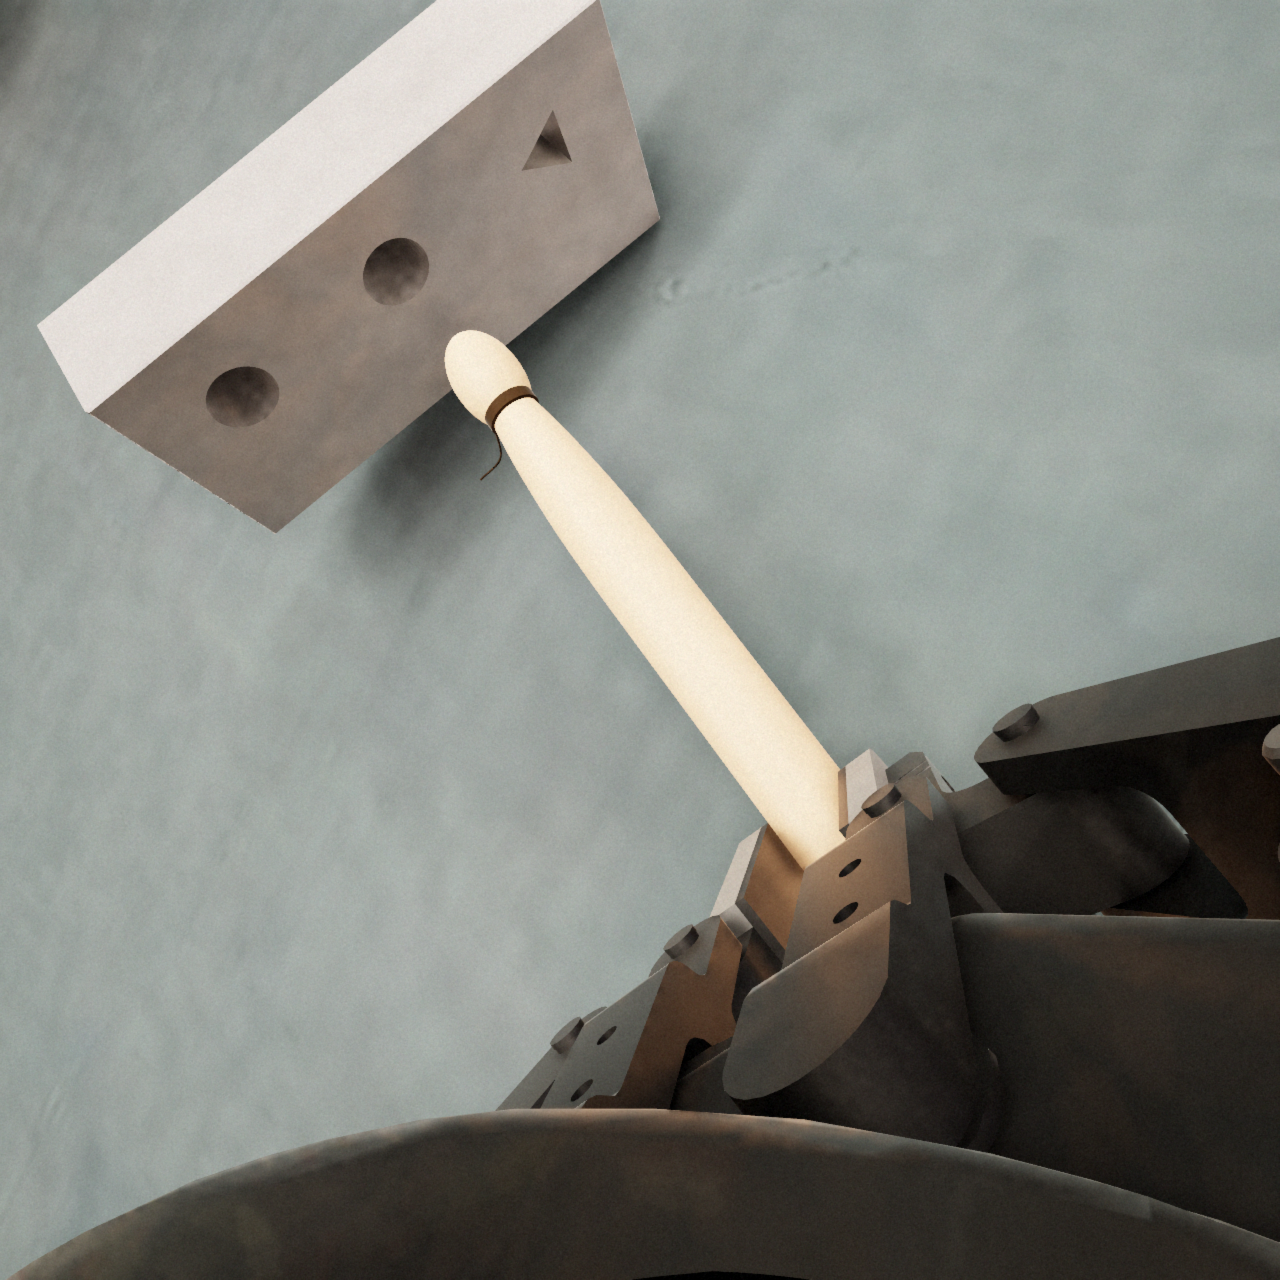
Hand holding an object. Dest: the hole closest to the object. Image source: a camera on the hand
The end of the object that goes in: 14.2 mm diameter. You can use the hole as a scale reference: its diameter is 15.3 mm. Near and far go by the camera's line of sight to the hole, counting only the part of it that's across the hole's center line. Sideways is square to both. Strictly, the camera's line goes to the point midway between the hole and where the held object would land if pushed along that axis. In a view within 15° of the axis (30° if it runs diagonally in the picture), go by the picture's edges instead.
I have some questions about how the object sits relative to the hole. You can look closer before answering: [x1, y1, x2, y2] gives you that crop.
[250, 120, 650, 520]
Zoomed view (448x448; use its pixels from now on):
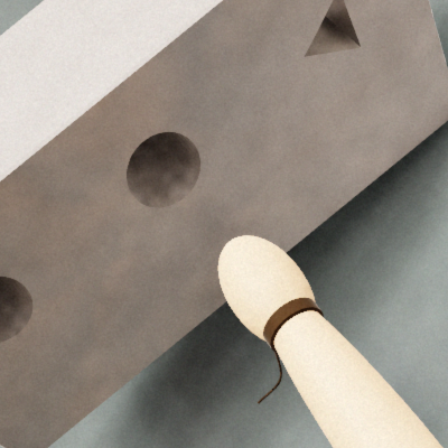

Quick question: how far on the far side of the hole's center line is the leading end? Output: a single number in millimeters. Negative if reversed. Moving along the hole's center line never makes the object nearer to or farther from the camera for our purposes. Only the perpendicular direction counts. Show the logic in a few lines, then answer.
Leading end at [232, 245], hole at [164, 171]
Gap along the axis ≈ 23.2 mm
Pushed straight in, it lands at [171, 176]
Its miss has a component of 8.9 px to the far side
Scale that way ≈ 4.46 px/mm
Offset = 8.9 / 4.46 = 2.0 mm
Answer: 2.0

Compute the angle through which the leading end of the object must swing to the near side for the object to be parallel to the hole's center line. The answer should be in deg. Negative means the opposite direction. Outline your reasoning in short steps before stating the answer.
If it were straight, the object would be seen about 45° from end-on
It's seen about 54° from end-on
Its tail end leans 54 - 45 = 9° to the far side, so its leading end points to the near side
Answer: -9

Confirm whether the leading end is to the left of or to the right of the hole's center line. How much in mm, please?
0.4 mm right
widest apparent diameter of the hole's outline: 80 px
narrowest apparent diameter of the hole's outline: 68 px
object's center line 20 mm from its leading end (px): [292, 324]
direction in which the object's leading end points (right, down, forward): [-0.58, -0.78, 0.22]
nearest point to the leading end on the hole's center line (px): [225, 240]
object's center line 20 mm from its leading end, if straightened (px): [290, 311]
